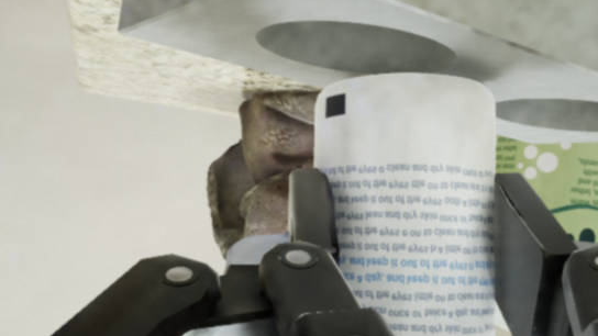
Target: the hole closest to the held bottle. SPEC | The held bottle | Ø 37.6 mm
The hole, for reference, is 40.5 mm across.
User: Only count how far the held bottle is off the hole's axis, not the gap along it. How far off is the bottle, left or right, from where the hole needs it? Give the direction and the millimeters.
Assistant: 11.0 mm right

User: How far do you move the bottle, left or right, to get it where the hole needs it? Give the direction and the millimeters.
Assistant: 11.0 mm left

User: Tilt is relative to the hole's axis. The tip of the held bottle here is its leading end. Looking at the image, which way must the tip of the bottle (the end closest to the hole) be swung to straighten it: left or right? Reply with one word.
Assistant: right

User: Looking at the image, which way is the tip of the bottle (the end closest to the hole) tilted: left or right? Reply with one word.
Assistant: left

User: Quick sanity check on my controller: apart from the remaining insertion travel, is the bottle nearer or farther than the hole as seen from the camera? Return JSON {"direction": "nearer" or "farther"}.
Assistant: {"direction": "farther"}

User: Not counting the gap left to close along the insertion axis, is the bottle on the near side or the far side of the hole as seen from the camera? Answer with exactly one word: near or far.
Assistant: far
